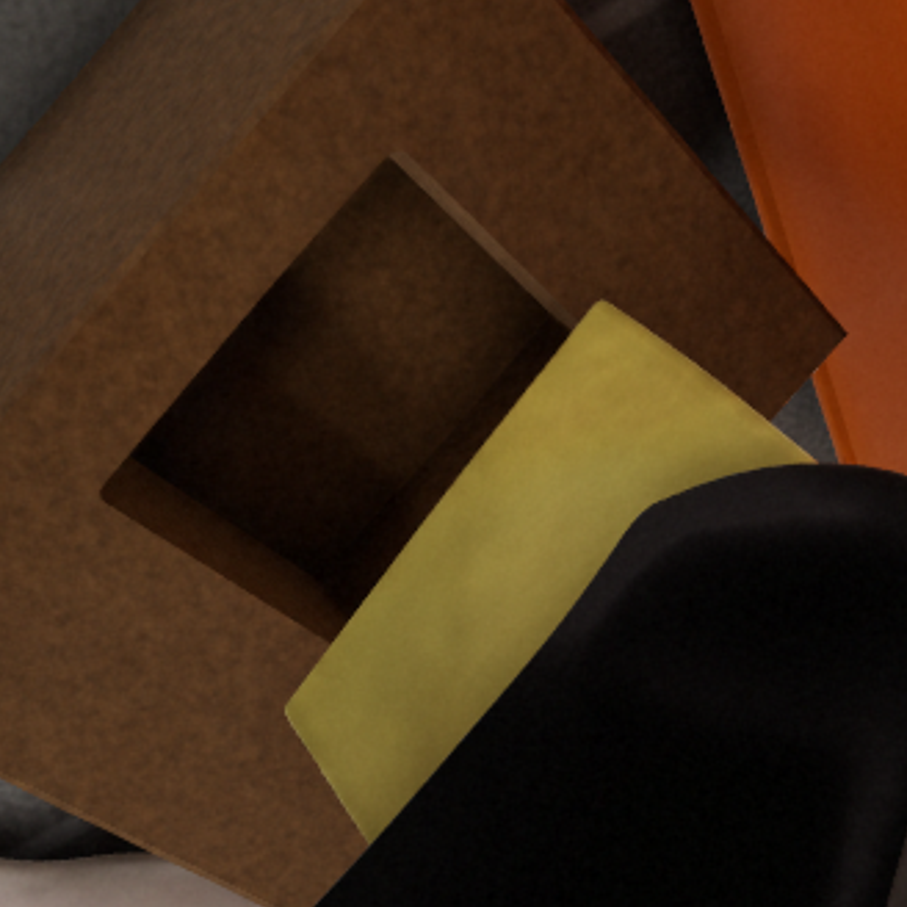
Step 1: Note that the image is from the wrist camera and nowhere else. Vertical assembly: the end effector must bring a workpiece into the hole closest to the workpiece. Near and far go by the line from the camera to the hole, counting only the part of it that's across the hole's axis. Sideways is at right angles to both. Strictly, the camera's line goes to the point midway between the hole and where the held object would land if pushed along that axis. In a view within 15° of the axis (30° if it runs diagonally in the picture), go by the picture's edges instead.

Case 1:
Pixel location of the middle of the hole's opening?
(398, 441)

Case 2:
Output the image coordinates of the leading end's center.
(600, 611)

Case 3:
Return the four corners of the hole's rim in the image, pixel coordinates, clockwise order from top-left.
(396, 142), (659, 399), (398, 693), (91, 492)

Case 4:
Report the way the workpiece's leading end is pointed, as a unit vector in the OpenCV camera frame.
[-0.50, -0.48, 0.72]

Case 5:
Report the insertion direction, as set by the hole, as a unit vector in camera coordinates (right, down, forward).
[-0.50, -0.49, 0.71]

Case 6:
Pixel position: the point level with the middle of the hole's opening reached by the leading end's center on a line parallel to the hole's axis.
(414, 422)

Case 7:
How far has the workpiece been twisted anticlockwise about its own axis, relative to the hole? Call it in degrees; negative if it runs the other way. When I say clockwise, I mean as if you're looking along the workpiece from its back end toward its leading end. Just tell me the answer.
4

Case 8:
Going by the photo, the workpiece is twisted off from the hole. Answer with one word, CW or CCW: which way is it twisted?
CCW

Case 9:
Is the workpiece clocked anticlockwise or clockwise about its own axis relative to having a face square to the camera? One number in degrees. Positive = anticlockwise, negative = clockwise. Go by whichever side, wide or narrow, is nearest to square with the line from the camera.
9
